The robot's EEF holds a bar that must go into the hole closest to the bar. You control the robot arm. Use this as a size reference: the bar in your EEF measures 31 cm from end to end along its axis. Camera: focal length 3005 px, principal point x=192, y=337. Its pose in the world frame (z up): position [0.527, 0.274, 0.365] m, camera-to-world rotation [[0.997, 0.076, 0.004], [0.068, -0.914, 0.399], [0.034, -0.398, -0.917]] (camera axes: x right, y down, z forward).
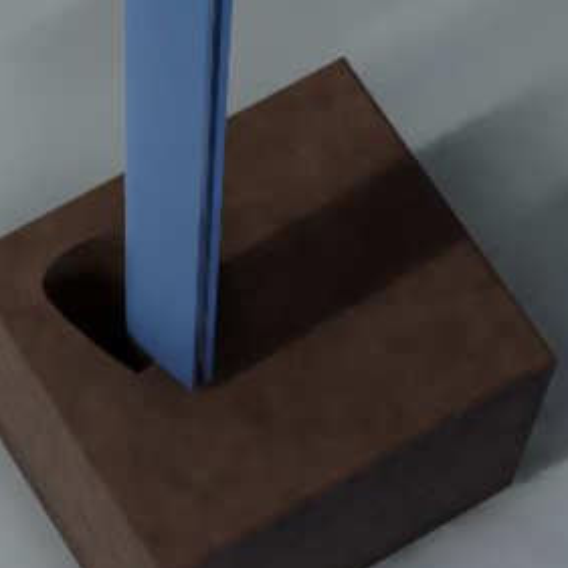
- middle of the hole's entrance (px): x=113, y=304
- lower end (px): x=173, y=341
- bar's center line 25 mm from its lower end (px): x=175, y=247
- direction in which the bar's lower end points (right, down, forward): [-0.02, 0.41, 0.91]
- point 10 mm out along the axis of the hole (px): x=114, y=268
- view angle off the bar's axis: 24.0°
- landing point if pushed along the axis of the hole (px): x=172, y=350
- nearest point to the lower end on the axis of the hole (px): x=113, y=295
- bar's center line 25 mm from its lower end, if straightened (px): x=179, y=250
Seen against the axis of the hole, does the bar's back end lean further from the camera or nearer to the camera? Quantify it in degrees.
0.6° further
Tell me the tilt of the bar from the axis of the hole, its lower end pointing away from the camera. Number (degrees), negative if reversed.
-0.6
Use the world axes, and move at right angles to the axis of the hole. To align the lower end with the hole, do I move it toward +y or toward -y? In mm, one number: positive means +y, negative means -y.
5.3
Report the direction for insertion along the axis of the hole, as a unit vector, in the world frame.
[0.00, 0.00, -1.00]
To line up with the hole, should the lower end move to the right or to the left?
left
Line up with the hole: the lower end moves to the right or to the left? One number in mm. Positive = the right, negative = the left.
-7.1
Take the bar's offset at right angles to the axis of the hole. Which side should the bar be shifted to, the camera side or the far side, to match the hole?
The far side, 5.5 mm.
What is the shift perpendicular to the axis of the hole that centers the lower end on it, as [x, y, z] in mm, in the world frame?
[-7.3, 5.3, 0.0]
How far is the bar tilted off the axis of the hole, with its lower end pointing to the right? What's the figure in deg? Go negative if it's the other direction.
1.1
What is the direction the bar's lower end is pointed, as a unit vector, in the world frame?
[0.02, -0.01, -1.00]
